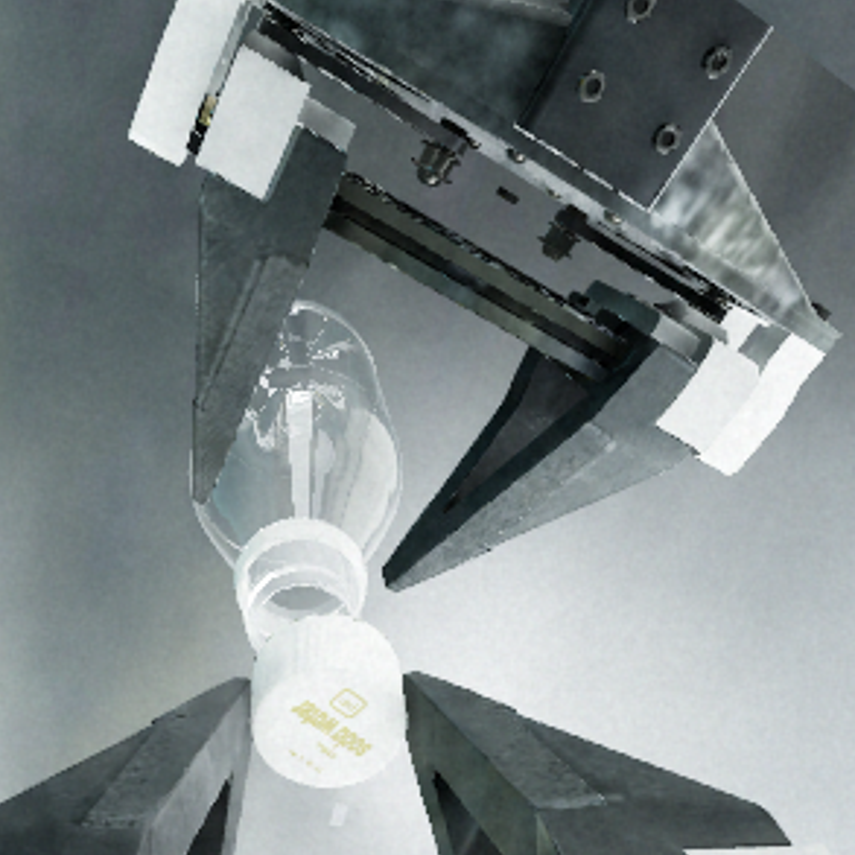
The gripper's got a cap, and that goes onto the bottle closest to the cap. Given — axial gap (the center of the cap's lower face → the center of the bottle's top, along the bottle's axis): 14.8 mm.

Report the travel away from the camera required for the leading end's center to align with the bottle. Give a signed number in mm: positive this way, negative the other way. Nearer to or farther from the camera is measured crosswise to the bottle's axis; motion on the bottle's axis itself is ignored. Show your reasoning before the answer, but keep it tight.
Leading end at (326, 675), bottle at (302, 628)
Gap along the axis ≈ 14.8 mm
Pushed straight on, it lands at (322, 636)
Its miss has a component of 9.1 px further from the camera
Scale that way ≈ 3.77 px/mm
Offset = 9.1 / 3.77 = 2.4 mm
Answer: -2.4
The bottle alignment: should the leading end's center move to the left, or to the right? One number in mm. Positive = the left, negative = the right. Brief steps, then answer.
Leading end at (326, 675), bottle at (302, 628)
Gap along the axis ≈ 14.8 mm
Pushed straight on, it lands at (322, 636)
Its miss has a component of 19.3 px to the right
Scale that way ≈ 4.52 px/mm
Offset = 19.3 / 4.52 = 4.3 mm
Answer: 4.3
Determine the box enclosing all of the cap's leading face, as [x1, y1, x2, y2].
[252, 612, 400, 733]
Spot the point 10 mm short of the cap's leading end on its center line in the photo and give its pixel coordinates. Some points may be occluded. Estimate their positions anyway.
(327, 704)
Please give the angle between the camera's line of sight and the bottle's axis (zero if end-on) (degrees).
33
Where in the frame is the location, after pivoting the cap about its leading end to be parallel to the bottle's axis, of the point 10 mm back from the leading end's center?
(328, 705)
